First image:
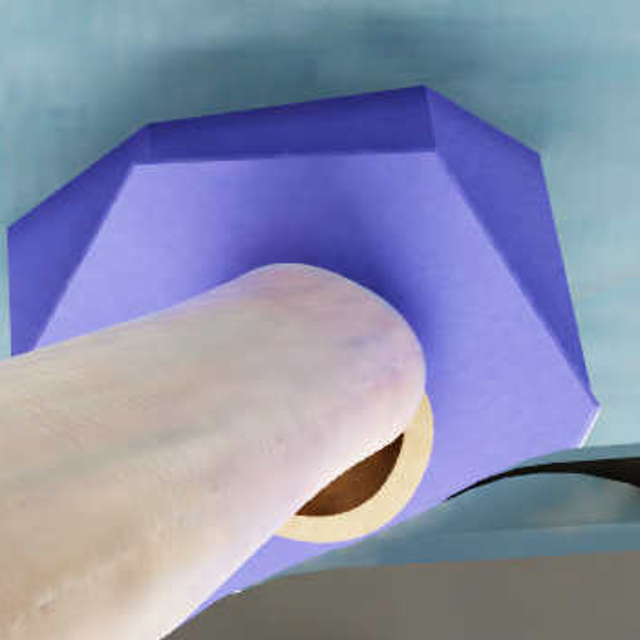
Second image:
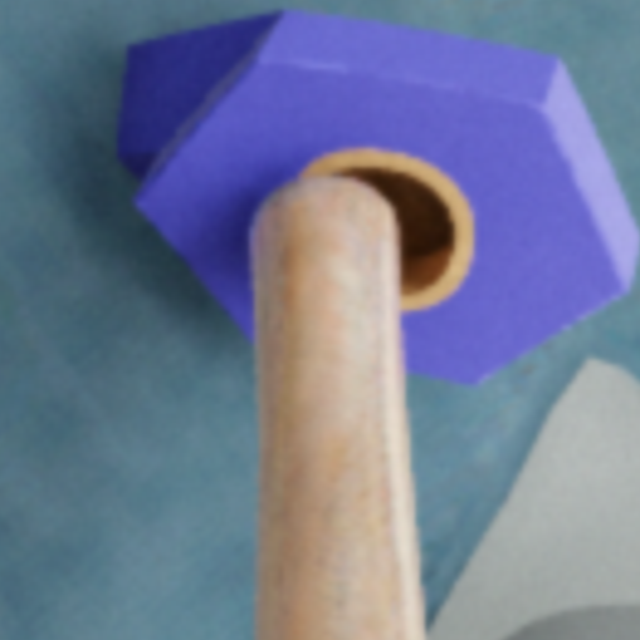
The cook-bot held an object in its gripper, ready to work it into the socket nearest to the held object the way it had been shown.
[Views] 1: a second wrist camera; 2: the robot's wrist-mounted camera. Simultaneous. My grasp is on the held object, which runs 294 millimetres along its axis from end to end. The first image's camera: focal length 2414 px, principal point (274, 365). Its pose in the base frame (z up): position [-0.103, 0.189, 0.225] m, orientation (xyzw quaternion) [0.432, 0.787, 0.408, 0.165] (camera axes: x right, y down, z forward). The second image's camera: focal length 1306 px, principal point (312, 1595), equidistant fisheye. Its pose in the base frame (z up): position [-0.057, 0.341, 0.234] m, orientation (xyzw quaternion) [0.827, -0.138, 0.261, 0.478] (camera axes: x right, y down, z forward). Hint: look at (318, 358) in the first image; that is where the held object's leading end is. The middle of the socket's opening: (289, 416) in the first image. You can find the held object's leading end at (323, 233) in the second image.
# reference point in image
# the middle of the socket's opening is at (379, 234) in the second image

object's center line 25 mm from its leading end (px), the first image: (275, 383)
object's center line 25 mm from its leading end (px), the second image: (328, 331)
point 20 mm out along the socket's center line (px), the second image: (350, 308)
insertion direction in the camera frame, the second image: [0.22, -0.96, -0.14]
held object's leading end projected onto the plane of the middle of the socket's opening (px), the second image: (327, 225)
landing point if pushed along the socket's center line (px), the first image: (319, 360)

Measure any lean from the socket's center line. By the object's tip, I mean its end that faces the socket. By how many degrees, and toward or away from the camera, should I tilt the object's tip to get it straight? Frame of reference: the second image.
3.4 degrees, toward the camera.

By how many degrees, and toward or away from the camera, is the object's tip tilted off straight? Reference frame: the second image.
3.4 degrees, away from the camera.

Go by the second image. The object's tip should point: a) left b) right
b

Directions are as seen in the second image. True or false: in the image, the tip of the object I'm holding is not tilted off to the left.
False

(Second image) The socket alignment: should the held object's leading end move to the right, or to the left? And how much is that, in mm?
8 mm right

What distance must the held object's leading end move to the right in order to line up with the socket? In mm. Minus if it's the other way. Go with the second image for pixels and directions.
+8
